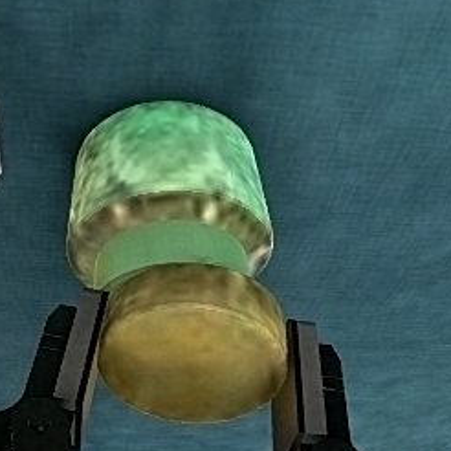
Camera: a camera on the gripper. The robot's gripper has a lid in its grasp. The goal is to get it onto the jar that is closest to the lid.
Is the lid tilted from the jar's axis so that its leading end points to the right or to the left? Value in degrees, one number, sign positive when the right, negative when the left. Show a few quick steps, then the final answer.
Leading end at (194, 328)
10 mm back along its center line: (192, 357)
If it were straight, that would be at (197, 362)
The difference has a component of 5.1 px to the left
At about 4.0 px/mm, that's 5.1 / 4.0 = 1.3 mm
Its back end leans asin(1.3 / 10) = 7° that way, so its leading end points to the right
Final answer: 7
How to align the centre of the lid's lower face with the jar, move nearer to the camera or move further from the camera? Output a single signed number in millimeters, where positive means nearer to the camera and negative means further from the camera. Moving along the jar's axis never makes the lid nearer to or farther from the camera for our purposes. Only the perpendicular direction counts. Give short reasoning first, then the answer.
Leading end at (194, 328), jar at (173, 308)
Gap along the axis ≈ 6.2 mm
Pushed straight on, it lands at (193, 308)
Its miss has a component of 1.4 px further from the camera
Scale that way ≈ 1.93 px/mm
Offset = 1.4 / 1.93 = 0.7 mm
Final answer: 0.7
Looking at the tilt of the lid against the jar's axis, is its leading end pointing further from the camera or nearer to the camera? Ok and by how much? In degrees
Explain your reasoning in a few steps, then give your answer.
If it were straight, the lid would be seen about 61° from end-on
It's seen about 48° from end-on
Its back end leans 61 - 48 = 13° nearer to the camera, so its leading end points further from the camera
Final answer: further, 13°
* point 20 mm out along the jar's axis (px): (177, 375)
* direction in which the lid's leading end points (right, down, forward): [0.10, -0.54, 0.83]
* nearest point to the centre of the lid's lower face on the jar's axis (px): (174, 328)
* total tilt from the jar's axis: 15°
